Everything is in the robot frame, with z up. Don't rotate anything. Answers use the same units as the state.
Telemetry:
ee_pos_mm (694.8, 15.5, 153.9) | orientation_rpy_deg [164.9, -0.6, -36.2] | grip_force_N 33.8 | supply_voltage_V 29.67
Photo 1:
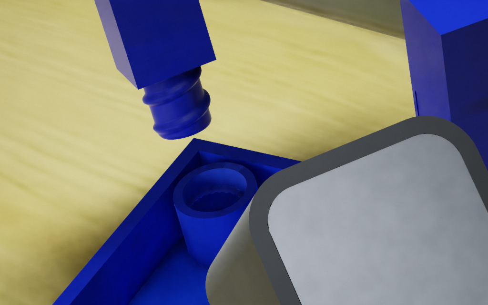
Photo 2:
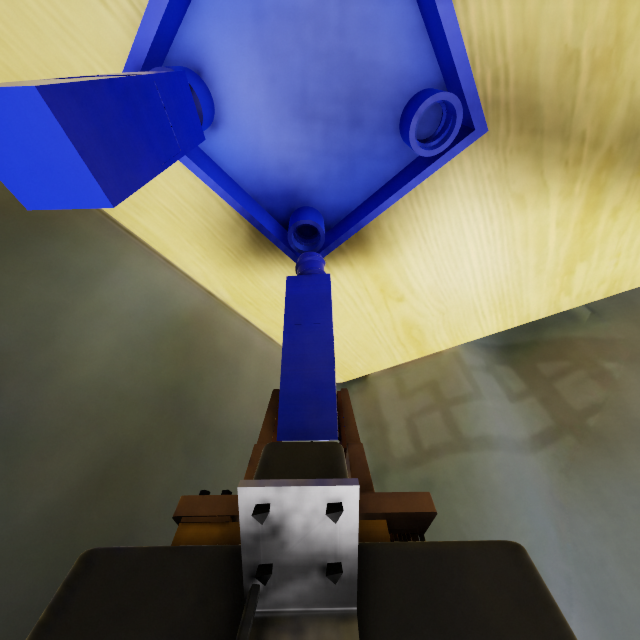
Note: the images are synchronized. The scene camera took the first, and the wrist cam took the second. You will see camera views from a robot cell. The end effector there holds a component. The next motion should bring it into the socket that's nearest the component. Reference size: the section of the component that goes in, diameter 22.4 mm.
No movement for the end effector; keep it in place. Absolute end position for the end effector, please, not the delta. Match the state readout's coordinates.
(694.8, 15.5, 153.9)
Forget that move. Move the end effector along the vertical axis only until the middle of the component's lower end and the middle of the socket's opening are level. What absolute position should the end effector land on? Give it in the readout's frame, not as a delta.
(694.8, 15.5, 124.2)
